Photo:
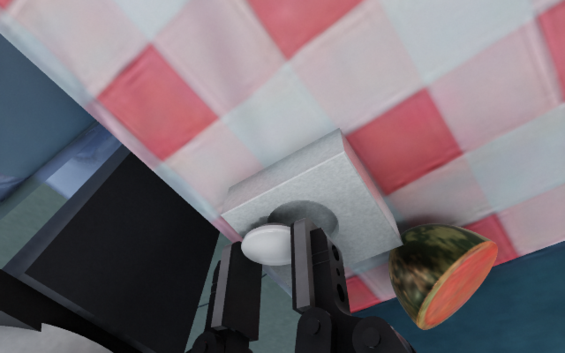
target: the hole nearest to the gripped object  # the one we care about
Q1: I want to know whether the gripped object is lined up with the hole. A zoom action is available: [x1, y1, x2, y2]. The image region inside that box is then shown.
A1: [90, 110, 330, 350]
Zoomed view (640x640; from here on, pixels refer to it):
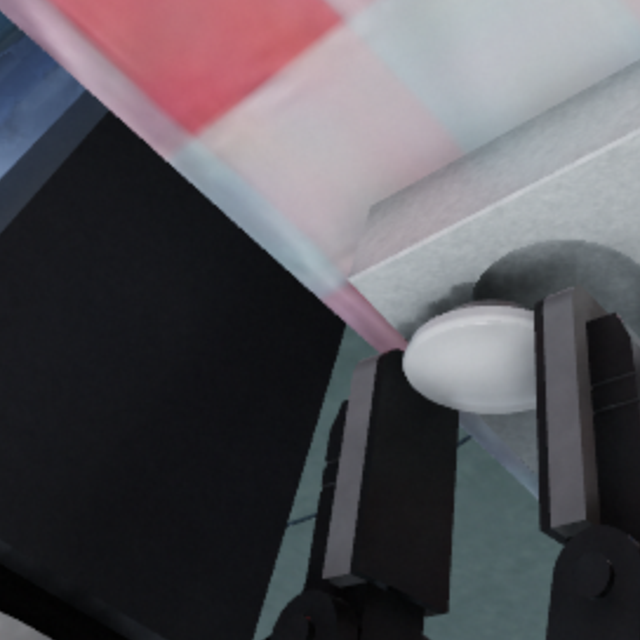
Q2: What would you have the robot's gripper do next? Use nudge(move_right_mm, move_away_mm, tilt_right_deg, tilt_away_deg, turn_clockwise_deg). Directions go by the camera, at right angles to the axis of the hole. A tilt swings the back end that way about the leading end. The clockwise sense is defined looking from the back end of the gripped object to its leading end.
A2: nudge(12.3, -2.1, -3, -14, 0)
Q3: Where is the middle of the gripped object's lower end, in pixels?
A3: x=493, y=332
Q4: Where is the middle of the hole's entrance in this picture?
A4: x=565, y=316
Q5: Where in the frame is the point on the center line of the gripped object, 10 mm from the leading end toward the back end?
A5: x=492, y=384
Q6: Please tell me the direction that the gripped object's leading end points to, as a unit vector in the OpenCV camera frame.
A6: [0.00, -0.73, 0.68]
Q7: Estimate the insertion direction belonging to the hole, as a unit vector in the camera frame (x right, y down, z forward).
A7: [0.05, -0.55, 0.83]
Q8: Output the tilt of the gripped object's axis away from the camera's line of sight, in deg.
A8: 57 degrees
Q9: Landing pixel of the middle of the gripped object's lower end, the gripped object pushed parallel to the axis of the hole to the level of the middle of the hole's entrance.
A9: x=494, y=322
